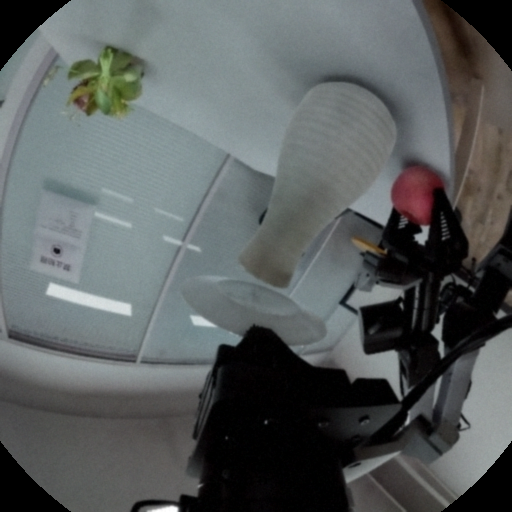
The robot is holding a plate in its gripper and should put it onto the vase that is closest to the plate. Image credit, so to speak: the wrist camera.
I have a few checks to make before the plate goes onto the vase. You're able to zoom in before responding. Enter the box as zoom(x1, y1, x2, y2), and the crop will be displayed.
zoom(200, 240, 340, 380)
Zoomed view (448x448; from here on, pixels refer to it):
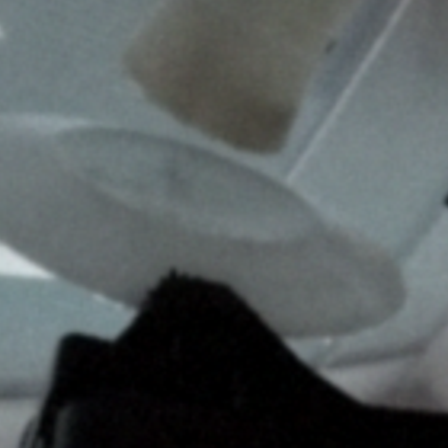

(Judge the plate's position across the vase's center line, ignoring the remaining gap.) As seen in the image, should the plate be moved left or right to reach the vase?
Left

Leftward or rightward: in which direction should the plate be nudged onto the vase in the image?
Leftward

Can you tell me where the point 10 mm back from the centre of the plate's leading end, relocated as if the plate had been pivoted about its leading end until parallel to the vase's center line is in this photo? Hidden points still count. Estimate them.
(172, 201)

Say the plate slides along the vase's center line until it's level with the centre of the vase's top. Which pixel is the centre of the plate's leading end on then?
(226, 114)

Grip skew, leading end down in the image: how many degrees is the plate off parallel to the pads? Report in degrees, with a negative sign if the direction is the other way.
-79

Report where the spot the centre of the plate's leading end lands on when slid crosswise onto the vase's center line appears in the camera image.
(163, 163)

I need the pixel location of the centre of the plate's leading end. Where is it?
(187, 177)

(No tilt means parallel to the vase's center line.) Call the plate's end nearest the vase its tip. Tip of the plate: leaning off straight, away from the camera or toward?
Away

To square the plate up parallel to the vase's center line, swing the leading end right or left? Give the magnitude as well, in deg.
Right, 13°

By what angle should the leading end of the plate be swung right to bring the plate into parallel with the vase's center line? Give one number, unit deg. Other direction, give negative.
13

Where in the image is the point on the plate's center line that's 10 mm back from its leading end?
(178, 205)

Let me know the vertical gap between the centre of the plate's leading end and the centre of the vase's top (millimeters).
24.6 mm

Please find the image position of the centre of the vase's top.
(201, 100)

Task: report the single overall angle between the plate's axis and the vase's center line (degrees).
14°
